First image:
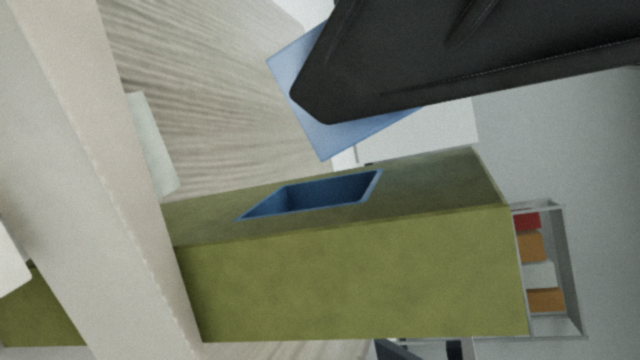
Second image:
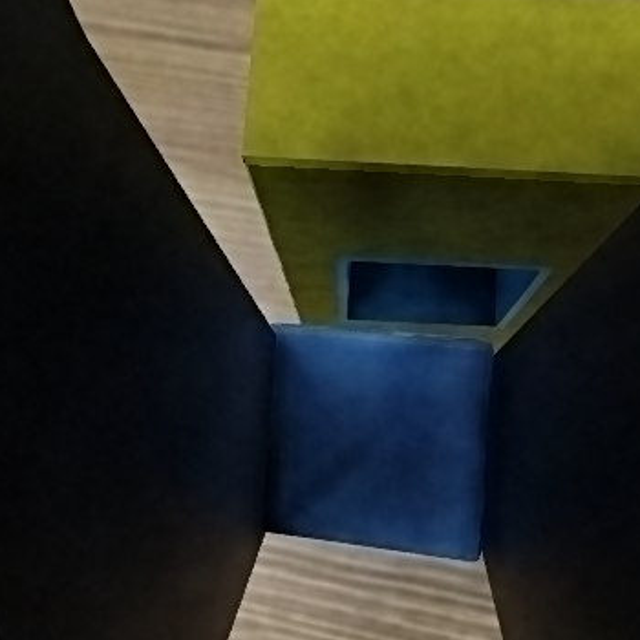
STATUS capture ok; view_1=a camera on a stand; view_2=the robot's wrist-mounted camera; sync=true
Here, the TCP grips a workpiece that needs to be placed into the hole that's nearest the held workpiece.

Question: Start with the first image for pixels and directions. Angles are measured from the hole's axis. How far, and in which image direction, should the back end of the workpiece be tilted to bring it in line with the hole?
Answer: 15° to the right

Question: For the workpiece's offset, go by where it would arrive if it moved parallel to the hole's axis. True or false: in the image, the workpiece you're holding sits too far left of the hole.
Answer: False

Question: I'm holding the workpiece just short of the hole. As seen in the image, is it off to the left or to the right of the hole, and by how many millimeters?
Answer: To the right, 20.3 mm

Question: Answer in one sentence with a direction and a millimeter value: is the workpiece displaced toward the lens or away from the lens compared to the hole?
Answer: It is displaced 2.5 mm away from the lens.

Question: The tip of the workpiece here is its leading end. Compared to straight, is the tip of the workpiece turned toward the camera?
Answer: Yes

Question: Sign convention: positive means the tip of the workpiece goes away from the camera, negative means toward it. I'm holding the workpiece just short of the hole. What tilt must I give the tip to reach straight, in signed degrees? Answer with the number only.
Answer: 6

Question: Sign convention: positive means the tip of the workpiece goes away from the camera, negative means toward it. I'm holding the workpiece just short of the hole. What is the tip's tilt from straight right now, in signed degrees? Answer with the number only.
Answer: -6
